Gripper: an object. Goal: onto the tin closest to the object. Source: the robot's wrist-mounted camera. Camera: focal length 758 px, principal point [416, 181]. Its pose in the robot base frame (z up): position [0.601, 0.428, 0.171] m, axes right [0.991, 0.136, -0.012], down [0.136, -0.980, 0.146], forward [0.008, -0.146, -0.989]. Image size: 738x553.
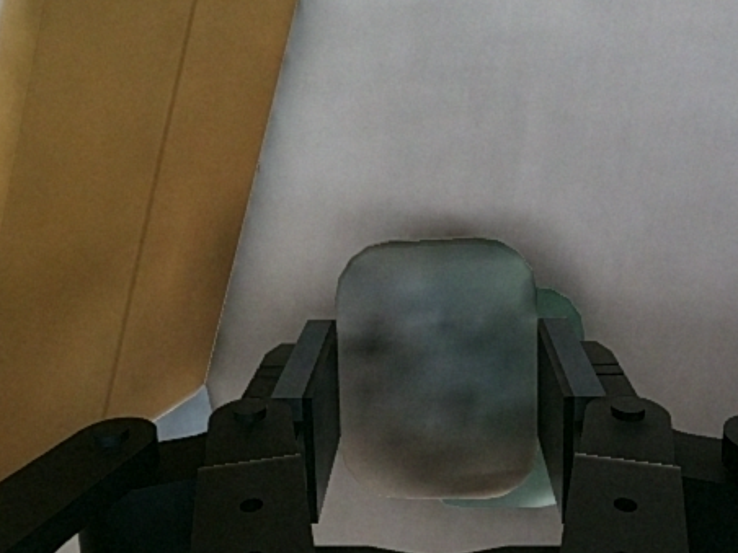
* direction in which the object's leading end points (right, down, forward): [0.03, -0.14, 0.99]
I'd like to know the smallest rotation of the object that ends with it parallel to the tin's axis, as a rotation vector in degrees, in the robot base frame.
[0, 1, 0]
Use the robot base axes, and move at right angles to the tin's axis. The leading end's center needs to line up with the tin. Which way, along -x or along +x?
+x
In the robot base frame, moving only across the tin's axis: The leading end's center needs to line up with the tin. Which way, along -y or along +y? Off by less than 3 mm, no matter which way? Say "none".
-y
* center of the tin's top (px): [500, 402]
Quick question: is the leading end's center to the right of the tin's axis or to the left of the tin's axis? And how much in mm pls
12.4 mm left
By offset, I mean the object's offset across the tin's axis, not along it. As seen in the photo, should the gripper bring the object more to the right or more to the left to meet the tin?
It should bring it more to the right.
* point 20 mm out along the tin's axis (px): [510, 444]
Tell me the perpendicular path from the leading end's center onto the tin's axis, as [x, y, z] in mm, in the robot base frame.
[17.1, -14.6, 0.0]
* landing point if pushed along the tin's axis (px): [435, 331]
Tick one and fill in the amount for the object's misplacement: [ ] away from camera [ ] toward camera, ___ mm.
Toward camera, 18.8 mm
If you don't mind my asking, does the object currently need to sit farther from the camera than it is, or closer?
farther
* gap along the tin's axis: 20.6 mm
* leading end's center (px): [436, 366]
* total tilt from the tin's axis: 1°
